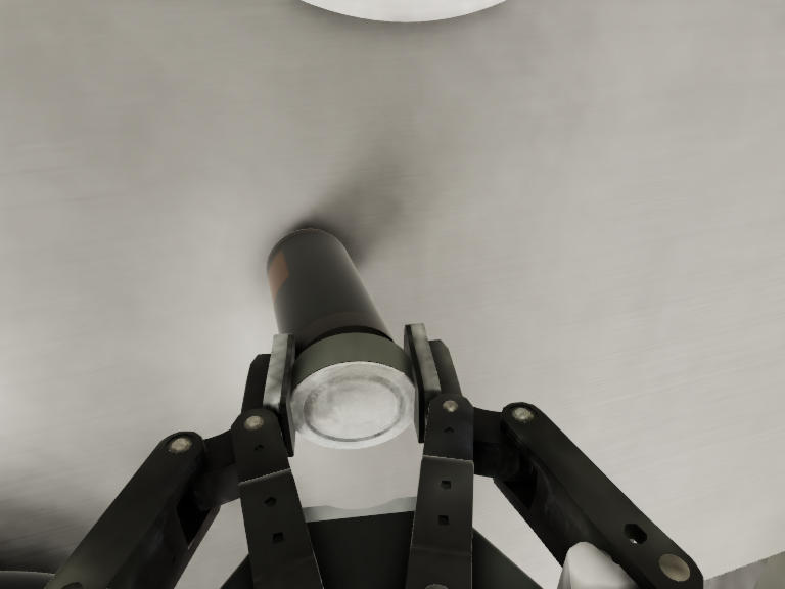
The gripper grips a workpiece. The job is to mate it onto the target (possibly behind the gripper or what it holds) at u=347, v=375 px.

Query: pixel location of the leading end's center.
[352, 378]
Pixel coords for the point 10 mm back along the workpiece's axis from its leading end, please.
[354, 402]
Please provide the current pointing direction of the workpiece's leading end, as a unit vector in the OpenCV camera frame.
[-0.12, -0.62, 0.77]
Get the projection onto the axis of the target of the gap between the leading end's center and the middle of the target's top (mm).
10.3 mm
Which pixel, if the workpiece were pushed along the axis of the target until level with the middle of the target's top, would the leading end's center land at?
[345, 360]
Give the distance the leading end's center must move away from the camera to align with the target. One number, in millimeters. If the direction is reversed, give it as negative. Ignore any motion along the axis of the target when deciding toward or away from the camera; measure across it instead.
6.2
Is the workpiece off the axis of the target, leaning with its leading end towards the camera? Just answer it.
yes
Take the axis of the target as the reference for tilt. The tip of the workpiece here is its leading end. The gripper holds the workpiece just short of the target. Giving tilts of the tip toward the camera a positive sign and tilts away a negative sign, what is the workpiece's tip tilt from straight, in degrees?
+7°
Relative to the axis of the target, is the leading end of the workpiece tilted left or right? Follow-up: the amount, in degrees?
right, 12°
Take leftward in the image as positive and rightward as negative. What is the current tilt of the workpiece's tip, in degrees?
-12°
